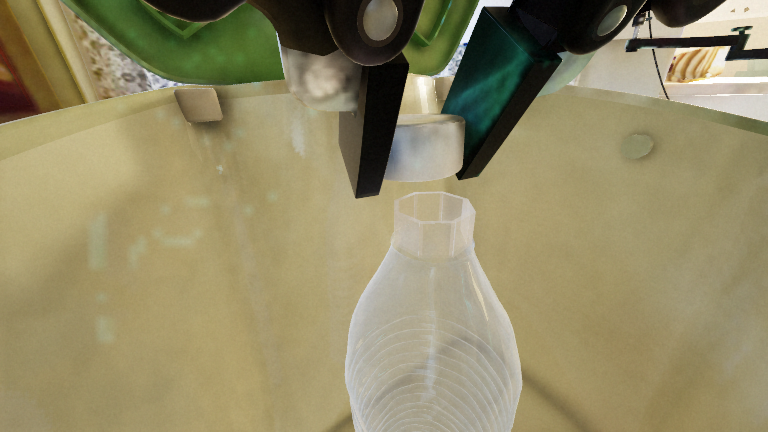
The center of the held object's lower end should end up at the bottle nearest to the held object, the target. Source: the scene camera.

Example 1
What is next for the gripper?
Move the held object 6.0 mm right and 8.1 mm to the near side. Then guide it straight on.
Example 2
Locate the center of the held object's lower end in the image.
(412,168)
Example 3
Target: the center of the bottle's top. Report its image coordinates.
(432,205)
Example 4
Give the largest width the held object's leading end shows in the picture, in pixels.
97
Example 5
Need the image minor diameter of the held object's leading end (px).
27
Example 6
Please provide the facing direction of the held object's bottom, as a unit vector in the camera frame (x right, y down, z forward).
[0.05, 0.90, 0.43]
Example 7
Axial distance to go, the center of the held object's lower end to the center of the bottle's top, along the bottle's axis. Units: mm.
8.4 mm
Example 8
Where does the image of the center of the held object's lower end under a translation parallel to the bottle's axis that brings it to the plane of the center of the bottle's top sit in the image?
(412,194)
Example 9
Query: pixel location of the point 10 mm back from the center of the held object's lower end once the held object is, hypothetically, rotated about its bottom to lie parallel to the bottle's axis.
(412,133)
